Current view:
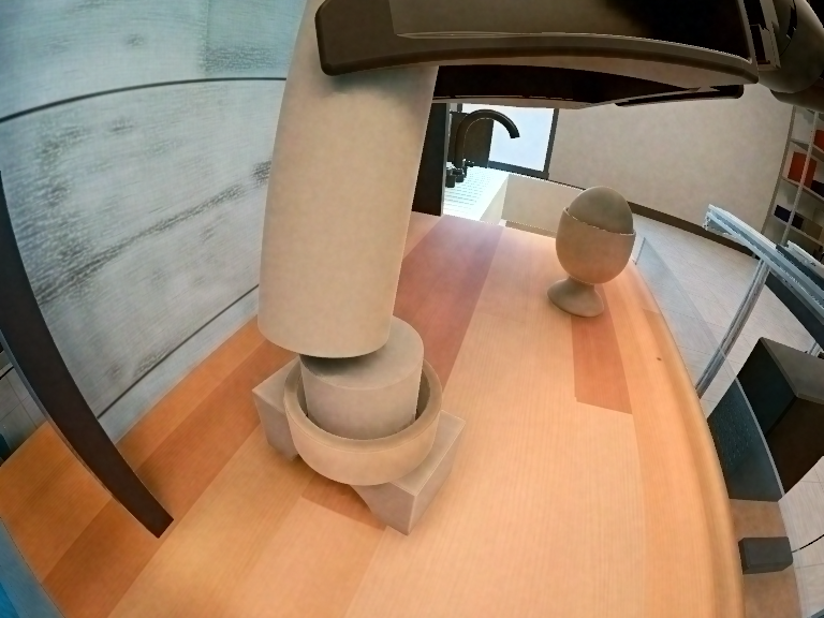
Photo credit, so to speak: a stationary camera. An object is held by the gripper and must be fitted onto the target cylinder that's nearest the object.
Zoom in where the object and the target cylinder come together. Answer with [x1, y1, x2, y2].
[130, 110, 570, 550]
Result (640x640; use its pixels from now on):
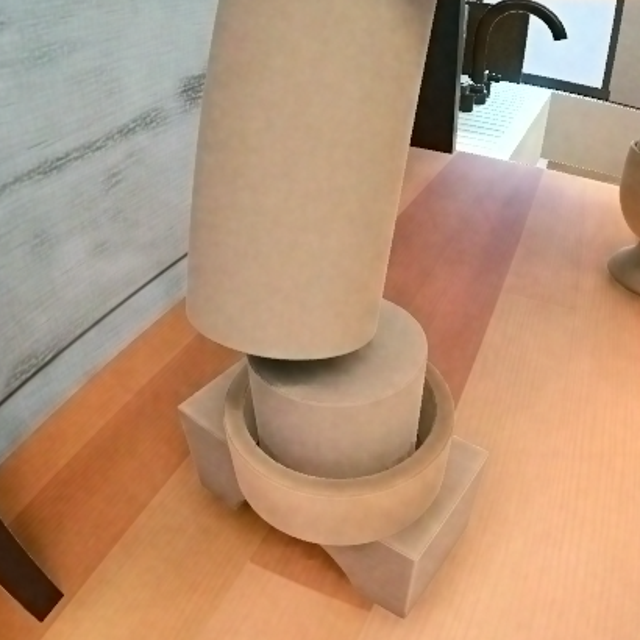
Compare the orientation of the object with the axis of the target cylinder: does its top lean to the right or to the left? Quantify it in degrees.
8.1° right
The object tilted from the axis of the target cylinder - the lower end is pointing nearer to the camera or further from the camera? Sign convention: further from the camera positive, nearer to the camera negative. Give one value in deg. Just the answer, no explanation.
-12.6
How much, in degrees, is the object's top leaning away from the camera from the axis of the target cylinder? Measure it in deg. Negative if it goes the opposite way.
+12.6
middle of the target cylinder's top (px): (336, 338)
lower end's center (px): (281, 315)
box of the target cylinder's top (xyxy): [245, 288, 427, 404]
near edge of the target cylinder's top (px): (343, 404)
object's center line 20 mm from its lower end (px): (297, 182)
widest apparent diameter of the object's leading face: 191 px
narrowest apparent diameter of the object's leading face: 78 px
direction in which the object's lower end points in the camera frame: [-0.18, 0.93, 0.32]
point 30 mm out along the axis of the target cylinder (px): (339, 153)
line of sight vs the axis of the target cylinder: 51.6°
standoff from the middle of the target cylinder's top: 5.3 mm
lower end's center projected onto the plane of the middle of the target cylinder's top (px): (283, 342)
